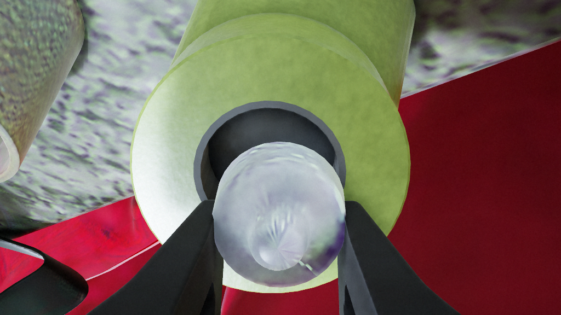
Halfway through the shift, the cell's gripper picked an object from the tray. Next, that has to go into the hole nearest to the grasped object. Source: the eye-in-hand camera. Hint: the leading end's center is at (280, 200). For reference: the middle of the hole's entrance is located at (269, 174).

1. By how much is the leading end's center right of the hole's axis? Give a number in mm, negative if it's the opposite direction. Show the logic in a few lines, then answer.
Leading end at (280, 200), hole at (269, 174)
Gap along the axis ≈ 12.3 mm
Pushed straight in, it lands at (281, 174)
Its miss has a component of 12.2 px right
Scale that way ≈ 5.07 px/mm
Offset = 12.2 / 5.07 = 2.4 mm
Final answer: 2.4
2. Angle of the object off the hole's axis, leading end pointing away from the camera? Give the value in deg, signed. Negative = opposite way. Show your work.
If it were straight, the object would be seen about 25° from end-on
It's seen about 20° from end-on
Its tail end leans 25 - 20 = 5° closer to the camera, so its leading end points farther from the camera
Final answer: 5
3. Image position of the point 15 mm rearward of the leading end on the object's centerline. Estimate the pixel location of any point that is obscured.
(278, 233)
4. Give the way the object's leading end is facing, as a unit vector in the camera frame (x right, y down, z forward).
[0.02, -0.28, 0.96]
